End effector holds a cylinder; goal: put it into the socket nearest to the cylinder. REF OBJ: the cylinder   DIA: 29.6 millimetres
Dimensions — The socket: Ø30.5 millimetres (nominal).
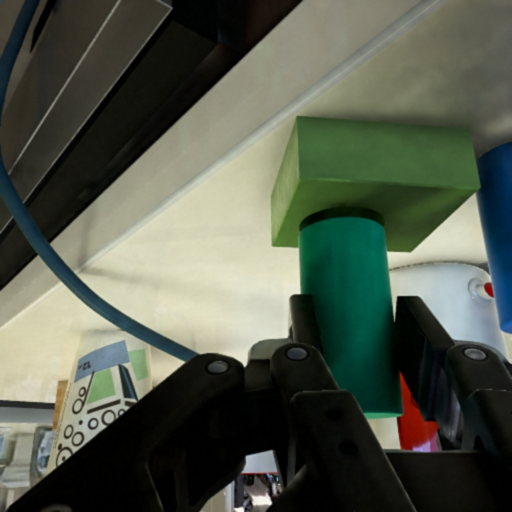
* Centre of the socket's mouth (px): (341, 225)
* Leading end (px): (340, 234)
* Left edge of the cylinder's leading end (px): (298, 237)
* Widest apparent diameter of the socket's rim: 86 px
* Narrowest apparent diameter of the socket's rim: 35 px
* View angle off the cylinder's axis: 67°
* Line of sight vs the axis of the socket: 65°
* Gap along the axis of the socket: 0.0054 m
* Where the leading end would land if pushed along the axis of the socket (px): (339, 220)
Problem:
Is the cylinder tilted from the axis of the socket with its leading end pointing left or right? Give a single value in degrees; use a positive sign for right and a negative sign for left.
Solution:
0
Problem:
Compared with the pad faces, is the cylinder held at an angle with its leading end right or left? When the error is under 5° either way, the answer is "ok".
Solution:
ok
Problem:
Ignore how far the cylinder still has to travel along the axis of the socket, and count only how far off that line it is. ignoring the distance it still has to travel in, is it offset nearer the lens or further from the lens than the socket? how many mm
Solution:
nearer the lens, 5.1 mm
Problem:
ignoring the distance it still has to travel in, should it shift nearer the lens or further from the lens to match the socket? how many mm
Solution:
further from the lens, 5.1 mm
